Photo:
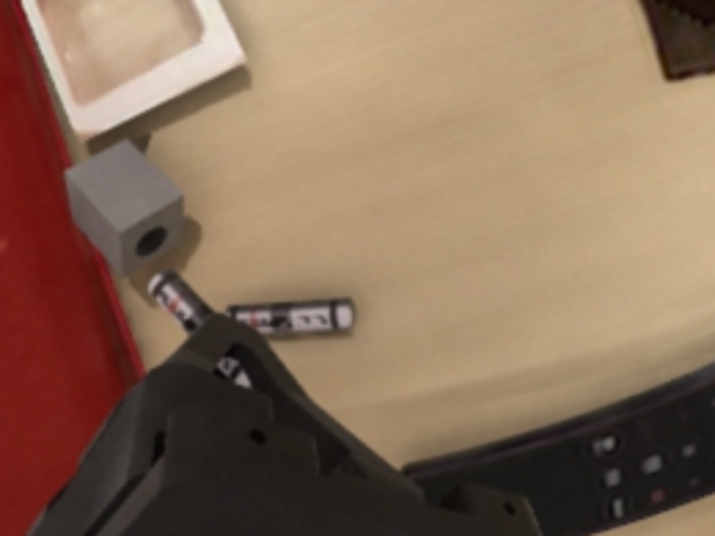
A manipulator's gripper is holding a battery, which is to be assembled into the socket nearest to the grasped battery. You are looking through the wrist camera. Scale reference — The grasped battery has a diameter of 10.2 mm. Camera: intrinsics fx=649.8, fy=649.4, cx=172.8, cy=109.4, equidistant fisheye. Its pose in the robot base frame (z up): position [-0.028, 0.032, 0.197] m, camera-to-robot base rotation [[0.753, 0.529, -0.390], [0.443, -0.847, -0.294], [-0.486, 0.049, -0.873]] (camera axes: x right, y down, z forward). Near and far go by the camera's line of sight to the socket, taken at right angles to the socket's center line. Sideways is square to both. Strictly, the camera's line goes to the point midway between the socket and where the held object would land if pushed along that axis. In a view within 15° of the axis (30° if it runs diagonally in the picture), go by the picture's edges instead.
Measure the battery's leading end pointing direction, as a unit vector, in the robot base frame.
[-0.97, 0.00, -0.23]

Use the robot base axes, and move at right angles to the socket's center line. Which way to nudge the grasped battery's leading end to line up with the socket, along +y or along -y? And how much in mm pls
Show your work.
Move right ≈ 5.9 mm, along [0.13, 0.83, -0.54]
Move to the far side ≈ 2.6 mm, along [0.19, -0.56, -0.81]
y: 5.9 × 0.83 + 2.6 × -0.56 = 3.4 mm
Answer: 3.4 mm +y

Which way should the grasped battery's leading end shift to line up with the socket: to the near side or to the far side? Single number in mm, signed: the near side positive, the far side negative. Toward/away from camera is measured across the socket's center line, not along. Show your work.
Leading end at (158, 277), socket at (151, 241)
Gap along the axis ≈ 12.2 mm
Pushed straight in, it lands at (134, 251)
Its miss has a component of 4.0 px to the near side
Scale that way ≈ 1.56 px/mm
Offset = 4.0 / 1.56 = 2.6 mm
Answer: -2.6

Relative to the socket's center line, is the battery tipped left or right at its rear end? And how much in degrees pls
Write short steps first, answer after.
Leading end at (158, 277)
20 mm back along its center line: (201, 322)
If it were straight, that would be at (201, 322)
The difference has a component of 0.2 px left
At about 3.47 px/mm, that's 0.2 / 3.47 = 0.1 mm
Its rear end leans asin(0.1 / 20) = 0° that way
Answer: 0°

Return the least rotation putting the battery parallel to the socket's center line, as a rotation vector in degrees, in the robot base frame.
[0, 0, 0]

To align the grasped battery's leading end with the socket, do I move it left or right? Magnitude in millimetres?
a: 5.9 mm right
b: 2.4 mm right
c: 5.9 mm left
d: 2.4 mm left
a

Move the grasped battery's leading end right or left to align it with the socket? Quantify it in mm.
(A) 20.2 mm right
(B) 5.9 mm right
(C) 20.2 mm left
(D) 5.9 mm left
B

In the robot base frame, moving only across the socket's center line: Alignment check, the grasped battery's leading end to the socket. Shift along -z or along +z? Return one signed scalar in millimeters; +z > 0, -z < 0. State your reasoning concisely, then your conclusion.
Move right ≈ 5.9 mm, along [0.13, 0.83, -0.54]
Move to the far side ≈ 2.6 mm, along [0.19, -0.56, -0.81]
z: 5.9 × -0.54 + 2.6 × -0.81 = -5.3 mm
Answer: -5.3
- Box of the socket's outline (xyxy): [135, 226, 166, 256]
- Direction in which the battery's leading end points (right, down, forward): [-0.62, -0.53, 0.58]
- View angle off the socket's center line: 61°
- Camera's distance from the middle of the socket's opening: 20.6 cm
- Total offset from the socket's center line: 6.5 mm
